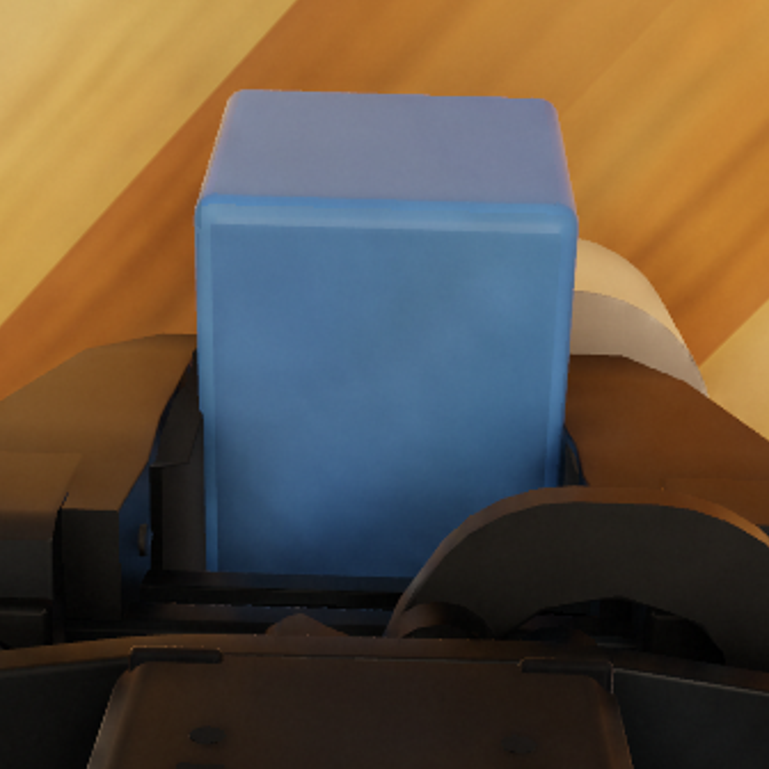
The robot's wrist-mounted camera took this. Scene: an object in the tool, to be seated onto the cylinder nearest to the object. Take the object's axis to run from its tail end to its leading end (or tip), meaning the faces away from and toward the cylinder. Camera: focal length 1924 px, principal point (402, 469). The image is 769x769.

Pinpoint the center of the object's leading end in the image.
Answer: (384, 404)

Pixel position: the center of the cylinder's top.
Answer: (565, 434)

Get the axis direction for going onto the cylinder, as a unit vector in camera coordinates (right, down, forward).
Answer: [0.01, -0.29, 0.96]

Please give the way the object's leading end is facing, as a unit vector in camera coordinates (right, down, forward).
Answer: [0.01, -0.45, 0.89]

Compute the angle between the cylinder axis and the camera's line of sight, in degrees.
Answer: 16°

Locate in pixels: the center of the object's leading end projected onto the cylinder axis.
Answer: (569, 451)

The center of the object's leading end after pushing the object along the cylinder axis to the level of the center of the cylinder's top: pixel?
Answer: (386, 388)

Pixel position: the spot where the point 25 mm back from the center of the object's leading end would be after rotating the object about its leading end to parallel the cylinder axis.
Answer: (377, 484)

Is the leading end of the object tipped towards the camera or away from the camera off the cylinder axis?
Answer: Towards

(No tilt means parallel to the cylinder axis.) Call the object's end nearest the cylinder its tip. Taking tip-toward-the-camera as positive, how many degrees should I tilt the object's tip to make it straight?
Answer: -10 degrees

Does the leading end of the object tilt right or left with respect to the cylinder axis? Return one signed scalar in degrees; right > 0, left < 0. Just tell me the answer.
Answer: 1

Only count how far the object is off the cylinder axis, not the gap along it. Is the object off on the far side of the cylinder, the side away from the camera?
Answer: No

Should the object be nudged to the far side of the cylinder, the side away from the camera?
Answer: Yes
